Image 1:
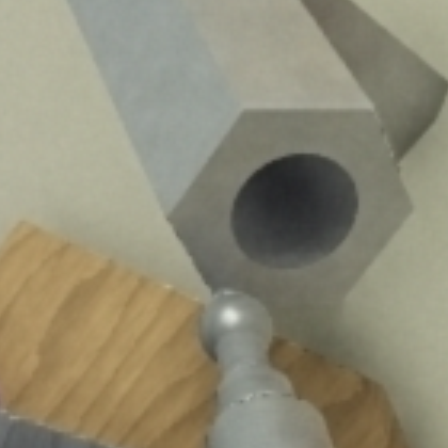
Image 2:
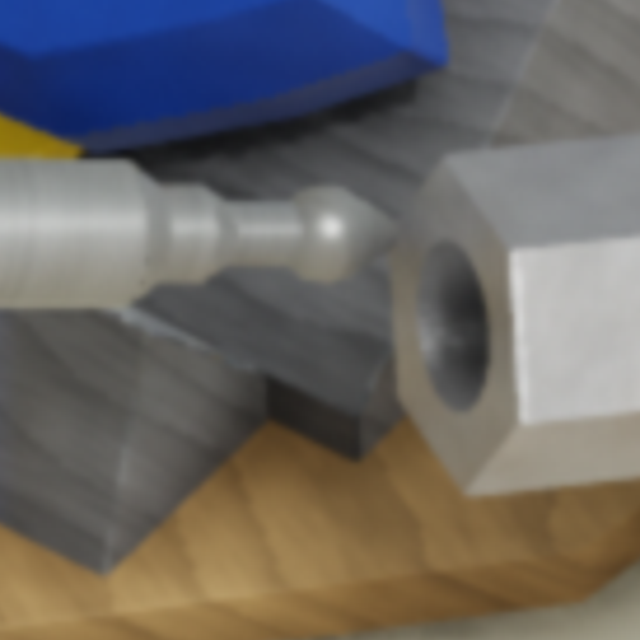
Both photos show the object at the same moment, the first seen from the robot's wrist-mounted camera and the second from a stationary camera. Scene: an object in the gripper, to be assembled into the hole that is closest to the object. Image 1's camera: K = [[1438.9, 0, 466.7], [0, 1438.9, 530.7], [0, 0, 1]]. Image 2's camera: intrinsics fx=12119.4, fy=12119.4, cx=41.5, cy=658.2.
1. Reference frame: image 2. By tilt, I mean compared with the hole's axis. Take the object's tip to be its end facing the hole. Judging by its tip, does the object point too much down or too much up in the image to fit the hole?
down

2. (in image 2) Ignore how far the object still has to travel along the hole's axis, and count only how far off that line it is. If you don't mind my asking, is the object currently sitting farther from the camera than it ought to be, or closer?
farther

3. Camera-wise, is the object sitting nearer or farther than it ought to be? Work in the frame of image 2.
farther

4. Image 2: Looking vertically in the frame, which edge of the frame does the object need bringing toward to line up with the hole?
The bottom edge

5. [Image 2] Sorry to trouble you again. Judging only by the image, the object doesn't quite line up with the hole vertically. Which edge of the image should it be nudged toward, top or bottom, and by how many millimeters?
Bottom, 6 mm

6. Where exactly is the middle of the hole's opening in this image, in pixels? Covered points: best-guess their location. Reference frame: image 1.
(295, 213)

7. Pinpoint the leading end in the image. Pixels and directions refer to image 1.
(225, 295)

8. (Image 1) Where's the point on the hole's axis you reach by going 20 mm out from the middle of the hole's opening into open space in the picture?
(380, 363)

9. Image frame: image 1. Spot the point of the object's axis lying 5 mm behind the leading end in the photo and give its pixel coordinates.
(236, 333)

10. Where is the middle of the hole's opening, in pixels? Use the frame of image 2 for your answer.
(453, 326)

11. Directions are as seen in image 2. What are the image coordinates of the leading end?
(394, 234)

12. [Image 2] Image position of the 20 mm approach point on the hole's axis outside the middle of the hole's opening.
(148, 359)

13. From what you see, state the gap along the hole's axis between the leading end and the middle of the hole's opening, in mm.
0

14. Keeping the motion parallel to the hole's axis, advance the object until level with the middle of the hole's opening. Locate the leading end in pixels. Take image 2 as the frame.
(398, 233)

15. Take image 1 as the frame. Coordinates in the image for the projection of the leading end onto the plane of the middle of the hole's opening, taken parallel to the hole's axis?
(224, 293)
